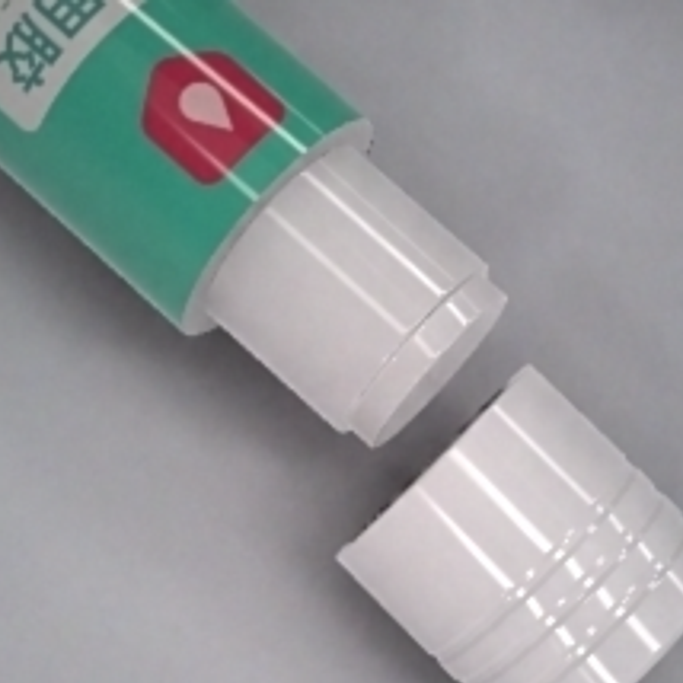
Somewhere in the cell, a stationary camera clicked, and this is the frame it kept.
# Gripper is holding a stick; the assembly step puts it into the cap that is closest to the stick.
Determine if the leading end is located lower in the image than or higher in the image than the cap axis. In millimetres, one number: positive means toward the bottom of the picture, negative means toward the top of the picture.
-6

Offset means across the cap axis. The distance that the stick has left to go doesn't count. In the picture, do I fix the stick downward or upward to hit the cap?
Fix it downward in the picture.

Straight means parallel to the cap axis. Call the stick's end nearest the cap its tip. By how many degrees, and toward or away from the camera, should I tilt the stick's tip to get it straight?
6 degrees, away from the camera.

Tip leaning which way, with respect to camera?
Toward the camera.

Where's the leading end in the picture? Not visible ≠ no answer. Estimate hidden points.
(440, 373)

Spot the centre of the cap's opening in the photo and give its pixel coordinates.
(431, 460)

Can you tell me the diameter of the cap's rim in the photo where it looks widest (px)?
227

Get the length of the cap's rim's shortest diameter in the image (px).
5

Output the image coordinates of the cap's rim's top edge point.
(512, 379)

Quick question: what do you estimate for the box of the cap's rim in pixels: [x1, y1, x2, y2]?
[351, 379, 511, 540]

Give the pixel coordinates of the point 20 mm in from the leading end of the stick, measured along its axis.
(273, 224)

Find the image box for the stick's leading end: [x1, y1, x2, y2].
[372, 297, 508, 449]

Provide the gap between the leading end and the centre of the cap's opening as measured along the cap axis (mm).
5

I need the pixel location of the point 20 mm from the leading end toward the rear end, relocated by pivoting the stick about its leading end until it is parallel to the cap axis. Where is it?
(278, 212)

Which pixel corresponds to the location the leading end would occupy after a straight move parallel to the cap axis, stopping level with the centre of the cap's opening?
(480, 413)

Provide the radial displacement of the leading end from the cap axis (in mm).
9
